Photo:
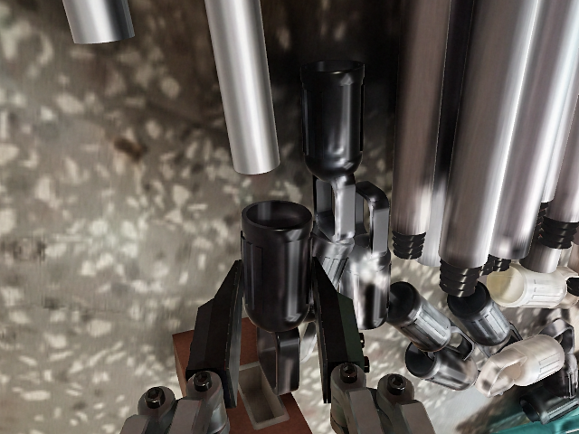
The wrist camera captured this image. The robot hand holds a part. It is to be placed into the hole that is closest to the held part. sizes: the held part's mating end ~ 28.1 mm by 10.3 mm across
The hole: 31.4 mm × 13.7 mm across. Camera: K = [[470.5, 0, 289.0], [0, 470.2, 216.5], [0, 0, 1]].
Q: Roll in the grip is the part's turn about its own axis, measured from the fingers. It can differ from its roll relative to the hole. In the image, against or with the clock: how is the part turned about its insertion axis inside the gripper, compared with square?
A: against the clock

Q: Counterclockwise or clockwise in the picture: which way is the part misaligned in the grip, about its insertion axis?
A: counterclockwise

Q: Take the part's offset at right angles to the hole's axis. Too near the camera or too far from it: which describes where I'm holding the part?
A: Too far from it.

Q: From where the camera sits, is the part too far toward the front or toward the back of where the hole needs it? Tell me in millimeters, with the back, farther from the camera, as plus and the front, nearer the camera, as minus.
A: +3 mm

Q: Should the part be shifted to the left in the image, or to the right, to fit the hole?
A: It should be shifted to the left.

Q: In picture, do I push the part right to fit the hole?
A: No

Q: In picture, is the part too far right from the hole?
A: Yes
